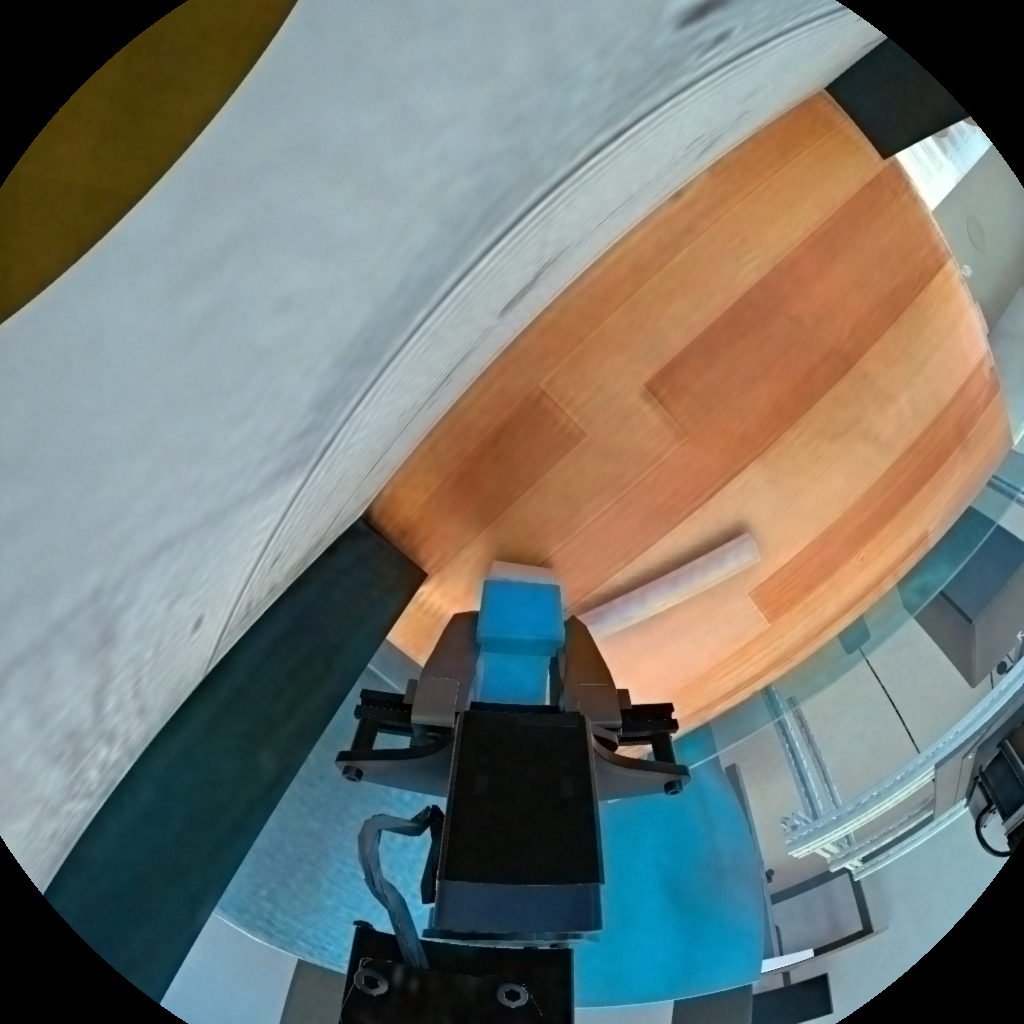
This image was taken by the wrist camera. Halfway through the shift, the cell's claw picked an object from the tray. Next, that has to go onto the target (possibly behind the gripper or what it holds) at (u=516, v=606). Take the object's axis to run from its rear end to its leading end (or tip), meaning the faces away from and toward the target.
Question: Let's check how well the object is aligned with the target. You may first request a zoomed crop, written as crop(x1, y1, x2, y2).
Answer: crop(450, 500, 640, 690)
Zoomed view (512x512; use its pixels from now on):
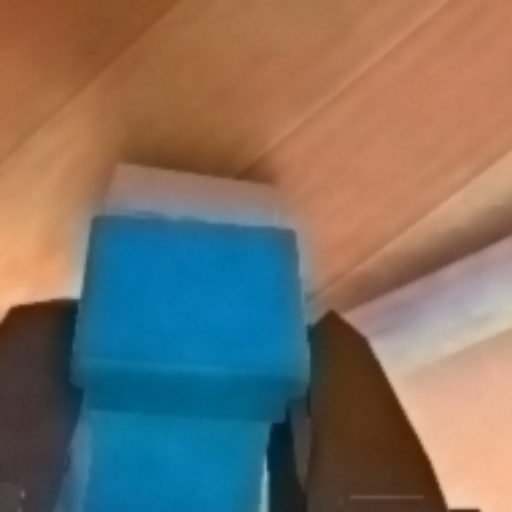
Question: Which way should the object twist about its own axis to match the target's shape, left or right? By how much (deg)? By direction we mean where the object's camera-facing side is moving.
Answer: 0 degrees
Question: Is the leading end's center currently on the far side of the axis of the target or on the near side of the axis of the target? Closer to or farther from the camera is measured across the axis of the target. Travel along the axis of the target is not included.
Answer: Near side
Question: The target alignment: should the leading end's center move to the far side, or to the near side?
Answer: Far side
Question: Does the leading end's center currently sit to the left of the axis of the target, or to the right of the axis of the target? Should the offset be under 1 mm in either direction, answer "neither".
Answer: Right
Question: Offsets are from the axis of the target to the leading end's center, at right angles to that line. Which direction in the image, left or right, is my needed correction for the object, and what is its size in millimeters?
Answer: Left, 1.9 mm
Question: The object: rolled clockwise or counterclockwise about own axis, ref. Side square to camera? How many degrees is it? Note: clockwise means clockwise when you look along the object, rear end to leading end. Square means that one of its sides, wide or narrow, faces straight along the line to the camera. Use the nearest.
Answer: Clockwise, 4 degrees
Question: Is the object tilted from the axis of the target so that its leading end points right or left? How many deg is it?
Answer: Left, 6 degrees
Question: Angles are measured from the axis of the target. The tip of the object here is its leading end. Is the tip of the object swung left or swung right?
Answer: It's swung left.
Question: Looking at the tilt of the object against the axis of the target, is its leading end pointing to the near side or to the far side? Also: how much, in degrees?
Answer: Near side, 5 degrees
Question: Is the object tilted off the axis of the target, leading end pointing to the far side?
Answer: No
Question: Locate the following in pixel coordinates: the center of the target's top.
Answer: (180, 286)
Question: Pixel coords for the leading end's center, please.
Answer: (177, 365)
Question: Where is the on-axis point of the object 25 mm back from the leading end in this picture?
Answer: (173, 490)
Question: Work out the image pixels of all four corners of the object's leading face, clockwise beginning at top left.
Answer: (91, 207), (297, 223), (245, 487), (79, 476)
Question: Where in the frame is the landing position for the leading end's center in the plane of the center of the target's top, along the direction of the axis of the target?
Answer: (192, 279)
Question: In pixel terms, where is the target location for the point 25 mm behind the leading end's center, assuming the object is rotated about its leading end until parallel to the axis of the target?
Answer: (156, 479)
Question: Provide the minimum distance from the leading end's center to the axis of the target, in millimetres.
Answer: 2.8 mm
